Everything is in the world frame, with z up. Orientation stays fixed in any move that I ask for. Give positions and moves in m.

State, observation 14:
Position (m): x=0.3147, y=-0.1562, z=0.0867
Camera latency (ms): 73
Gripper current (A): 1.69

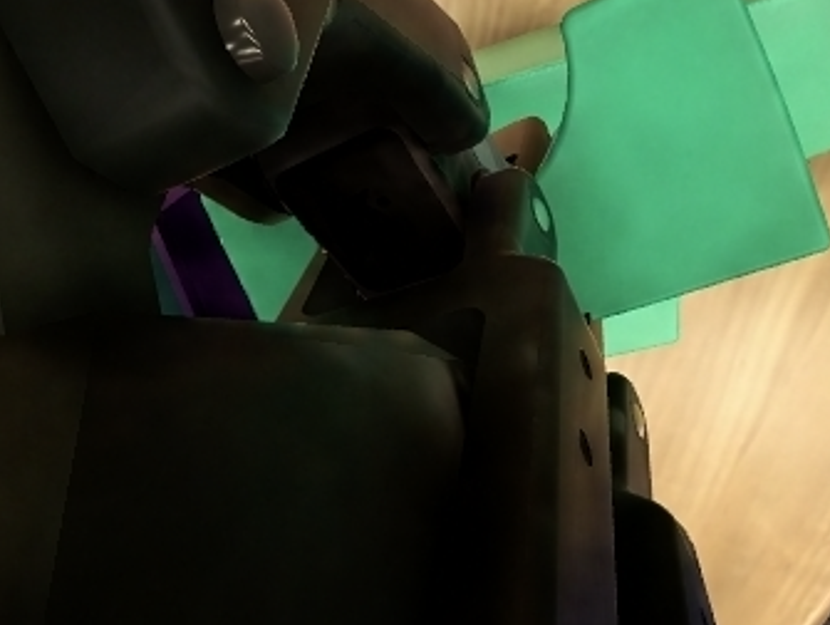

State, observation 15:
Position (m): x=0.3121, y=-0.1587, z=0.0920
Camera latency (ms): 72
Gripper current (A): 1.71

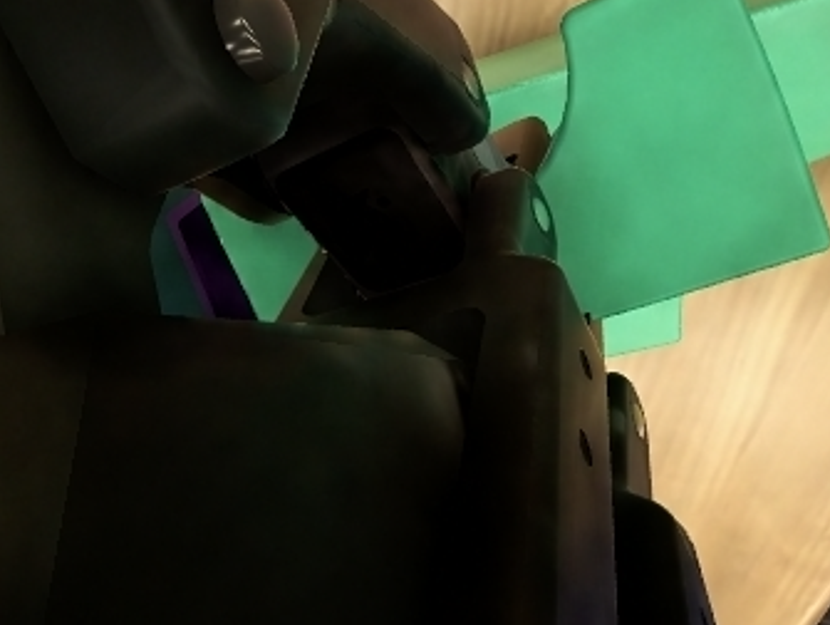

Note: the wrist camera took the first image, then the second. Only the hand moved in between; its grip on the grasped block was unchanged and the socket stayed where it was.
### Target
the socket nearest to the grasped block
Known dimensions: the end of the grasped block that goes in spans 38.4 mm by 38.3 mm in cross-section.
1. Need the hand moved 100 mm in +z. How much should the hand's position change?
x=0.0000, y=0.0000, z=0.1000
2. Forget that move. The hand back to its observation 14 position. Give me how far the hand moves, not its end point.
x=0.0026, y=0.0025, z=-0.0053
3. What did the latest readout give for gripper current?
1.71 A
